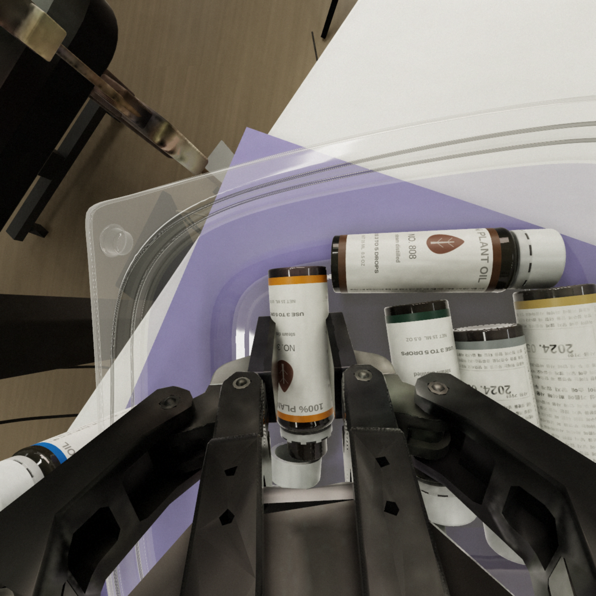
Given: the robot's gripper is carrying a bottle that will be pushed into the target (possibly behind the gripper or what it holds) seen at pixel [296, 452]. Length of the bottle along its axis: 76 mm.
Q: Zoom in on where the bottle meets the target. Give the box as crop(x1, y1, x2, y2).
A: crop(180, 320, 370, 510)
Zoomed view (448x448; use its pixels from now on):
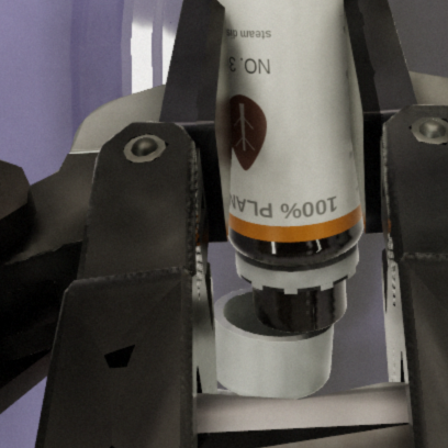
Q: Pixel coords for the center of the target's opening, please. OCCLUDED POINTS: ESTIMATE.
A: (273, 312)
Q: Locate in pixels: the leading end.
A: (300, 308)
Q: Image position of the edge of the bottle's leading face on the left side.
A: (253, 309)
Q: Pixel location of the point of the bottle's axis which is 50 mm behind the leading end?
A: (284, 26)
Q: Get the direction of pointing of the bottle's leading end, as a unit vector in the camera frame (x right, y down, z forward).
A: [0.06, 1.00, 0.05]
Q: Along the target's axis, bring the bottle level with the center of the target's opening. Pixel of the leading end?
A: (299, 315)
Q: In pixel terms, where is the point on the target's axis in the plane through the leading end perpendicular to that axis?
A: (273, 304)
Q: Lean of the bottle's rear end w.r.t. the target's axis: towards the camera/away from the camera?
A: towards
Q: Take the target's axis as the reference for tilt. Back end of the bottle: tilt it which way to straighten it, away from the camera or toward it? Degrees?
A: Away from the camera, 4°
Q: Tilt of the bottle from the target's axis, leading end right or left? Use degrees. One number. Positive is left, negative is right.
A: -7
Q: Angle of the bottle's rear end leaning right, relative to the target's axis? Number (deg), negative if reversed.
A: -7
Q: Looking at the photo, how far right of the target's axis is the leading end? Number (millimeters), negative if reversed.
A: 5
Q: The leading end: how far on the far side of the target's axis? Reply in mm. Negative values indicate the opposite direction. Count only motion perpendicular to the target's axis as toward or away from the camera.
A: -1
